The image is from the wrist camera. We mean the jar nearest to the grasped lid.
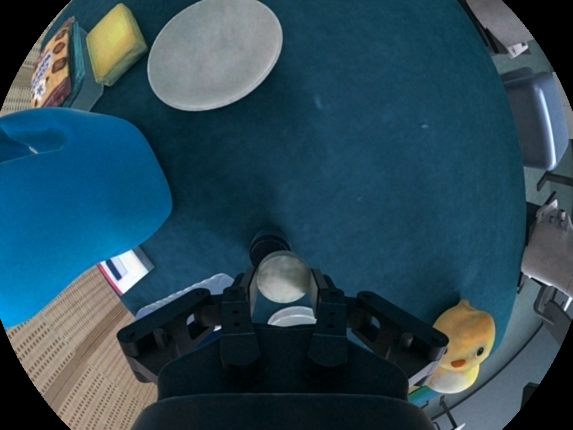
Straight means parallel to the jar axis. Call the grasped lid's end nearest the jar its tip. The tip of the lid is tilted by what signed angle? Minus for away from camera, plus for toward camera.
-4°
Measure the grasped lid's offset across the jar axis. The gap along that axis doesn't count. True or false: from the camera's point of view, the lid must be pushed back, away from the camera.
True
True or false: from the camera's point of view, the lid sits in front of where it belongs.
True
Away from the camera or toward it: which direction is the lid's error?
Toward the camera.
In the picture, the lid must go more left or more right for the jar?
More left
